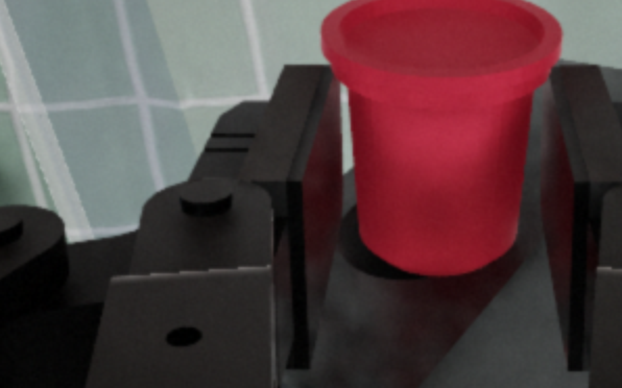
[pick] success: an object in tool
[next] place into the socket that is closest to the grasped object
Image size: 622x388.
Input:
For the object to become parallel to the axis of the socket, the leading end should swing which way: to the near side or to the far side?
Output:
far side
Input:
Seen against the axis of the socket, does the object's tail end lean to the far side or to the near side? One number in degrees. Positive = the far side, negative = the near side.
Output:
4
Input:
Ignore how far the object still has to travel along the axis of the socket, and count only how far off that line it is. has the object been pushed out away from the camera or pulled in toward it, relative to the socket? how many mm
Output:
pulled in toward the camera, 7.2 mm
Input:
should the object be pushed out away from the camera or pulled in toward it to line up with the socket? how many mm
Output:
pushed out away from the camera, 7.2 mm
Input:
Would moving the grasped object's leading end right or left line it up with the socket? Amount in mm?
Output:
1.6 mm left
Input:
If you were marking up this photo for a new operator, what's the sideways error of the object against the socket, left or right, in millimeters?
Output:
Right, 1.6 mm
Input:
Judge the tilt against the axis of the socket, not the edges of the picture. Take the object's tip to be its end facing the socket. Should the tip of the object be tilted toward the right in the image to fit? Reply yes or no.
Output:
yes
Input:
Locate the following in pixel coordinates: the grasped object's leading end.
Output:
(437, 240)
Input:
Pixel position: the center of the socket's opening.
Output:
(422, 223)
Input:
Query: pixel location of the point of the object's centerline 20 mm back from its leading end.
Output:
(440, 103)
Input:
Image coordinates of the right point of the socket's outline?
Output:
(507, 206)
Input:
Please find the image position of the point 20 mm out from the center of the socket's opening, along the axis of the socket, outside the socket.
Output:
(397, 100)
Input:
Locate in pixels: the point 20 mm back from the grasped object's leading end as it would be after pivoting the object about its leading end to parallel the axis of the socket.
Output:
(412, 111)
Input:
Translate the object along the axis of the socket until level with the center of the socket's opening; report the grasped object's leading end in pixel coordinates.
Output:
(440, 252)
